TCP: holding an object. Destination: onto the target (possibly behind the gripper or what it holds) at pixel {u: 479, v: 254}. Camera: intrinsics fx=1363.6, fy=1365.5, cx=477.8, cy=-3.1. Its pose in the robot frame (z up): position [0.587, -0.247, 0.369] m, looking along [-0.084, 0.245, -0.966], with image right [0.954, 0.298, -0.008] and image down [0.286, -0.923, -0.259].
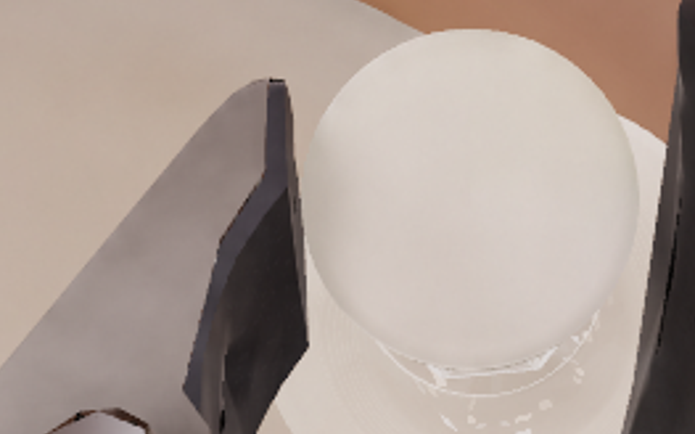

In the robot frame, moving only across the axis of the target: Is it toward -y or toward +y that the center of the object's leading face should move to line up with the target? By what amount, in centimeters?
-y, 0.40 cm
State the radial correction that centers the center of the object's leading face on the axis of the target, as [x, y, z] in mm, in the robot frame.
[2.1, -4.0, 0.0]
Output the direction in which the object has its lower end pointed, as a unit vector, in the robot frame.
[0.00, 0.02, -1.00]
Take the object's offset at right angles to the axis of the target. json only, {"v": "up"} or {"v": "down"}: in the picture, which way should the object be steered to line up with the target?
{"v": "down"}
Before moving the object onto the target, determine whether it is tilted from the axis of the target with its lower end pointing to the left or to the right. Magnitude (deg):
0 degrees
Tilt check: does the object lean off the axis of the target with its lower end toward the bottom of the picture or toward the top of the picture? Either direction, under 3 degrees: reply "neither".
neither
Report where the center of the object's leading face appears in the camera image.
(471, 210)
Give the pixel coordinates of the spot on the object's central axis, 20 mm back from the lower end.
(468, 190)
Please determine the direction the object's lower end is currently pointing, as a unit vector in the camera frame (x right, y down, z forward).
[0.01, 0.24, 0.97]
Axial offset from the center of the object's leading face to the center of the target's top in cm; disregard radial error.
Unclear when looking along the axis: roughly 0.00 to 0.60 cm. A side view would help.
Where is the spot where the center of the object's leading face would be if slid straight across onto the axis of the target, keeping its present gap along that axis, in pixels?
(479, 253)
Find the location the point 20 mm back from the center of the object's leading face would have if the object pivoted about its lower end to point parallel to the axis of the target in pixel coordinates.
(469, 186)
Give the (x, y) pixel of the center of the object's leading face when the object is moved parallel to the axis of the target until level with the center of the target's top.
(472, 211)
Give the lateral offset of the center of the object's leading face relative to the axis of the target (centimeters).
0.45 cm
